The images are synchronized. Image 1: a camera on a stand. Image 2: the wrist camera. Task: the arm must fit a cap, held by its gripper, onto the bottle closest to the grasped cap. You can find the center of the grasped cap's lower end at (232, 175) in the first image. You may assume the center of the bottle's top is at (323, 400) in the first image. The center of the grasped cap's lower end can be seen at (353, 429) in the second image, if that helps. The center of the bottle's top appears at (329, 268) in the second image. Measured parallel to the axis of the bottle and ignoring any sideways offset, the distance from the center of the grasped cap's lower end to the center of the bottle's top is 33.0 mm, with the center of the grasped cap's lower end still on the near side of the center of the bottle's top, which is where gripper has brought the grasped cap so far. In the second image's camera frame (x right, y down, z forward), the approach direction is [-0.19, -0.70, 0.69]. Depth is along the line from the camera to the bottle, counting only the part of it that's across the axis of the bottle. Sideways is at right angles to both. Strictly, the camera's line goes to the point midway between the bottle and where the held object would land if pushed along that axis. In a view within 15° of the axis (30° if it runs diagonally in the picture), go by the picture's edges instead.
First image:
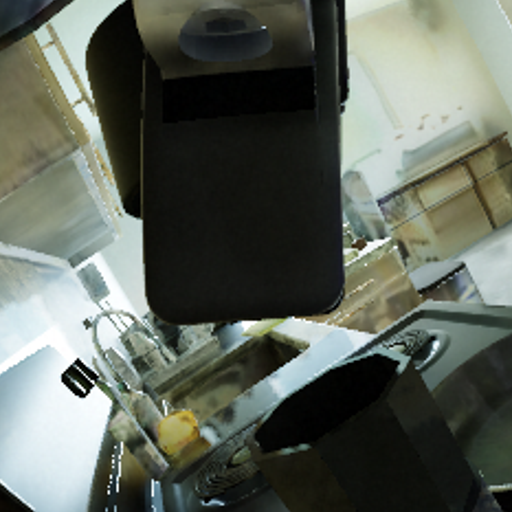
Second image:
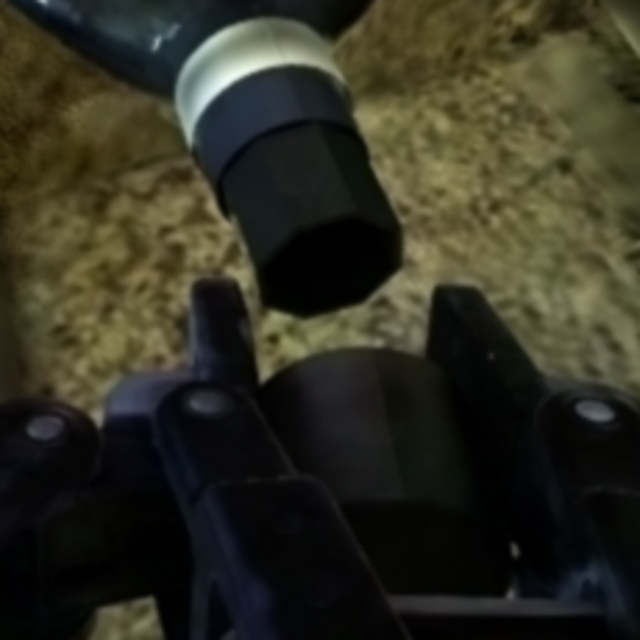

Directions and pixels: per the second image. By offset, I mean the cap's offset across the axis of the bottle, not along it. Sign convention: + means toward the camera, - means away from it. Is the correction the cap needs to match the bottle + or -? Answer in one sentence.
The correction is -.
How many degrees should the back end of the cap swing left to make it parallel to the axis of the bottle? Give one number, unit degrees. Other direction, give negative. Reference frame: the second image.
-8
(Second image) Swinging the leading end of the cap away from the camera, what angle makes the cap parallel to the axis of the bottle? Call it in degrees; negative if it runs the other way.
-14
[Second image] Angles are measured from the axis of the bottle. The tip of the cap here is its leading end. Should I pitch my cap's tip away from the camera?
No.
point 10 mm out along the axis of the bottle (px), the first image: (286, 339)
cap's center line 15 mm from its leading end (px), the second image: (369, 516)
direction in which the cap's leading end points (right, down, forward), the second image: [0.03, -0.58, 0.82]
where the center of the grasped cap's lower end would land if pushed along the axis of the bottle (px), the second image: (286, 256)
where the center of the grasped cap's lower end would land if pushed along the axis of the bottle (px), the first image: (344, 368)
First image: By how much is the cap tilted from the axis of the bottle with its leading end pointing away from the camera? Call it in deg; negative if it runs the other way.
-12
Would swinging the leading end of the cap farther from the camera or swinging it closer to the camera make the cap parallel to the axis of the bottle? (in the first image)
farther
